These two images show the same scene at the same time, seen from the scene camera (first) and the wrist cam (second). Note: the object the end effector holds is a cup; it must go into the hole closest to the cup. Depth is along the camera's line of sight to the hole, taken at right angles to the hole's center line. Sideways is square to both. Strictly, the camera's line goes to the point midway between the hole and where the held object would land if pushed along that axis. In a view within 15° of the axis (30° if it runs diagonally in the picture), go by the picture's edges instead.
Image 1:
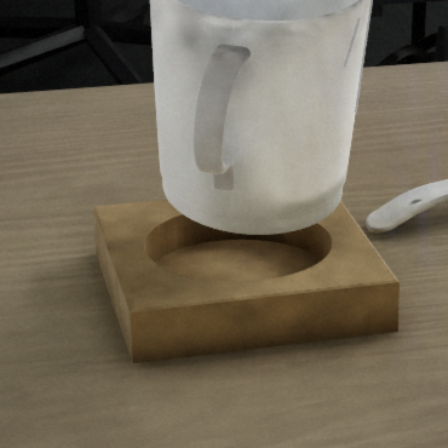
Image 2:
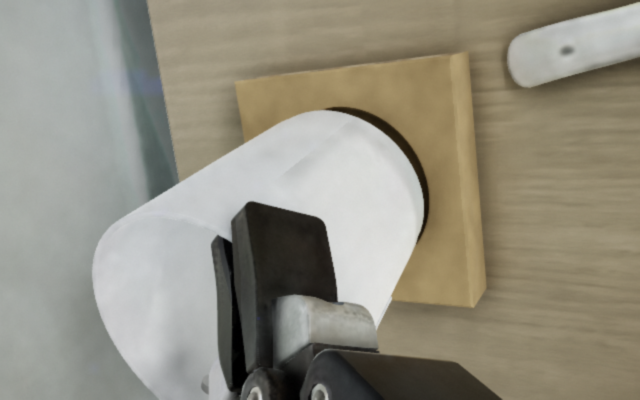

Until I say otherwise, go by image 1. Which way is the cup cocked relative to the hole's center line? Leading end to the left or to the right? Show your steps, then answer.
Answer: Leading end at (252,186)
50 mm back along its center line: (258,62)
If it were straight, that would be at (250,52)
The difference has a component of 7.6 px to the right
At about 2.91 px/mm, that's 7.6 / 2.91 = 2.6 mm
Its tail end leans asin(2.6 / 50) = 3° that way, so its leading end points to the left
Answer: Left

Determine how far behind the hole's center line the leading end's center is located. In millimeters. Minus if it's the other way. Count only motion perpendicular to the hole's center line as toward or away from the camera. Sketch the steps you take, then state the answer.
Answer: Image 1: leading end at (252,186), hole at (238,242)
Image 2: leading end at (338,194), hole at (347,191)
Let g be the gap along the axis, d the offset away from image 1's camera, and s the offset to the right in image 1
s ≈ 5.5 mm
In image 1 it looks 19.9 mm out along the axis: 0.91 g + 0.4 d = 19.9
In image 2 it looks -0.9 mm across the axis (down is positive): -0.78 d + 0.62 s = -0.9
Solving: g = 19.4 mm, d = 5.5 mm
Answer: 5.5

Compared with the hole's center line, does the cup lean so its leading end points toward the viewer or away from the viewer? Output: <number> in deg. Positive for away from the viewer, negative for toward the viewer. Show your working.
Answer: If it were straight, the cup would be seen about 68° from end-on
It's seen about 58° from end-on
Its tail end leans 68 - 58 = 10° toward the viewer, so its leading end points away from the viewer
Answer: 10

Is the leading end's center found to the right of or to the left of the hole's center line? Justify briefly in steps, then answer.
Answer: Leading end at (252,186), hole at (238,242)
Gap along the axis ≈ 19.3 mm
Pushed straight in, it lands at (253,235)
Its miss has a component of 15.2 px to the right
Scale that way ≈ 2.76 px/mm
Offset = 15.2 / 2.76 = 5.5 mm
Answer: Right

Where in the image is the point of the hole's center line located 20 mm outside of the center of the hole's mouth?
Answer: (237,190)

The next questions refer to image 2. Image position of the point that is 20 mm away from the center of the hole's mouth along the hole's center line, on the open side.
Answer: (323,205)

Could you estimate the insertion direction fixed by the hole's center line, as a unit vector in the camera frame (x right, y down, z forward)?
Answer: [0.48, -0.28, 0.83]

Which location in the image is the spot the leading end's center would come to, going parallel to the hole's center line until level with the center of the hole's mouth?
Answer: (360,180)
